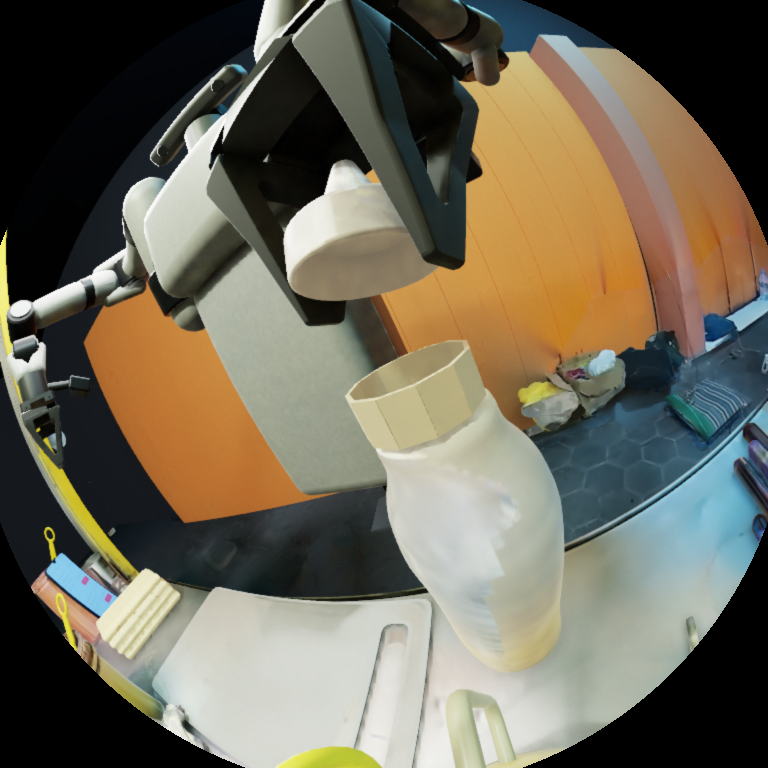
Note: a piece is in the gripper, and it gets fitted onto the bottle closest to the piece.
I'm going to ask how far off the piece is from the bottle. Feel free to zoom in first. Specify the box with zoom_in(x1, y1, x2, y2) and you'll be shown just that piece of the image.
zoom_in(150, 90, 530, 470)
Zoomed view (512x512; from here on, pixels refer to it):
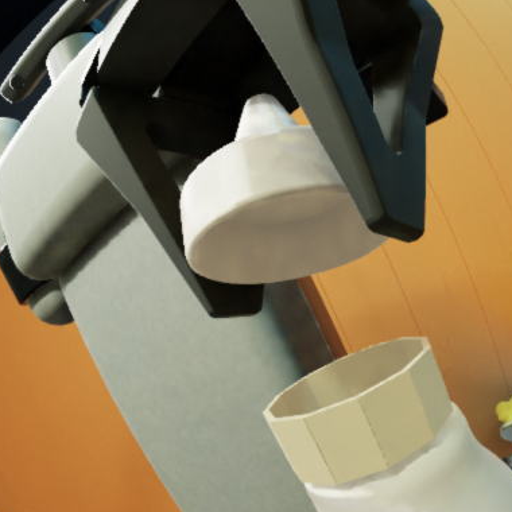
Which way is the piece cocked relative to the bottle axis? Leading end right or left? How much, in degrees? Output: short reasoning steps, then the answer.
Leading end at (293, 250)
30 mm back along its center line: (274, 140)
If it were straight, that would be at (234, 132)
The difference has a component of 34.7 px right
At about 4.5 px/mm, that's 34.7 / 4.5 = 7.7 mm
Its top leans asin(7.7 / 30) = 15° that way, so its leading end points left
Answer: 15° left
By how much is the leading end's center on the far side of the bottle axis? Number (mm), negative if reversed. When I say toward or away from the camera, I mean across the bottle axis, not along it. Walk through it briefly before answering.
Leading end at (293, 250), bottle at (345, 374)
Gap along the axis ≈ 28.2 mm
Pushed straight on, it lands at (351, 372)
Its miss has a component of 0.9 px toward the camera
Scale that way ≈ 1.06 px/mm
Offset = 0.9 / 1.06 = 0.8 mm
Answer: -0.8
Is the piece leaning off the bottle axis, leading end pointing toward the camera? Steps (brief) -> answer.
If it were straight, the piece would be seen about 97° from end-on
It's seen about 114° from end-on
Its top leans 114 - 97 = 17° away from the camera, so its leading end points toward the camera
Answer: yes
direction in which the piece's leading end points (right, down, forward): [0.16, 0.99, -0.02]
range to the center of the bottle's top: 8.1 cm
